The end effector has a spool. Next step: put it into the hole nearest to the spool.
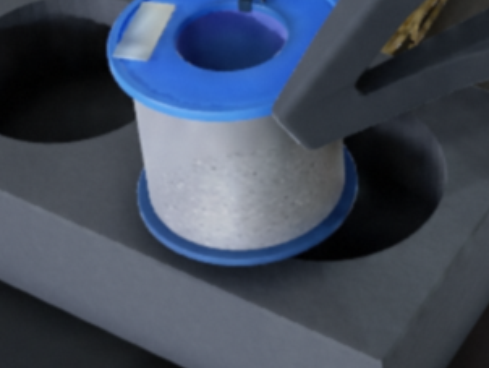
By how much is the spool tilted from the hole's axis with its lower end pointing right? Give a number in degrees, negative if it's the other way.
1
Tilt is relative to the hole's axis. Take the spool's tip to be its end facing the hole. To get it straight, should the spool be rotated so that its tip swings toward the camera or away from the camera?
Away from the camera
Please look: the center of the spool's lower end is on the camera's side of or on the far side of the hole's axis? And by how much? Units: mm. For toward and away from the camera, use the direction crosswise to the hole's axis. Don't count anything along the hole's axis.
camera's side, 6.6 mm
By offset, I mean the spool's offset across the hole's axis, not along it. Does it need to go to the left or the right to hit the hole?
right
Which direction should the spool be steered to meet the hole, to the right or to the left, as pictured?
It should be steered to the right.
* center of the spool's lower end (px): [247, 188]
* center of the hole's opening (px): [327, 171]
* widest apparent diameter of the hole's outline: 238 px
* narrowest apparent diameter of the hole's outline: 171 px
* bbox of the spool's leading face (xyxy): [138, 118, 357, 266]
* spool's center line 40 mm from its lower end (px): [231, 40]
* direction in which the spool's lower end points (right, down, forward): [0.06, 0.76, 0.65]
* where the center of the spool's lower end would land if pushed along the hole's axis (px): [248, 198]
